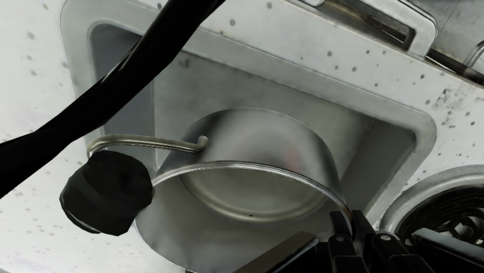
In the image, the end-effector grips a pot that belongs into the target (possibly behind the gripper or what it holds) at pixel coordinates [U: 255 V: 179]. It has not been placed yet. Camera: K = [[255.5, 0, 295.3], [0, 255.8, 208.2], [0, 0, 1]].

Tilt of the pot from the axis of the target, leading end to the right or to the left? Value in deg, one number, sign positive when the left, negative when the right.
0
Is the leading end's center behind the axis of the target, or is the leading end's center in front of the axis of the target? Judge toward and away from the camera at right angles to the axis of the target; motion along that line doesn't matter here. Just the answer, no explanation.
In front
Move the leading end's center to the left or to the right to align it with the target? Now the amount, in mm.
Left, 1.2 mm
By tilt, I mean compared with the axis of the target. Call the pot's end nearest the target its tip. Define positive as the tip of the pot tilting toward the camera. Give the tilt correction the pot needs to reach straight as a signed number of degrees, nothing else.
-9
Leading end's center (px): (258, 172)
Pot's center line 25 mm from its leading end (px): (254, 197)
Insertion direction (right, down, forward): [-0.04, -0.68, 0.73]
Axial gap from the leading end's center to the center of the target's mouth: 14.5 mm
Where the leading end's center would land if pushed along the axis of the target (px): (259, 162)
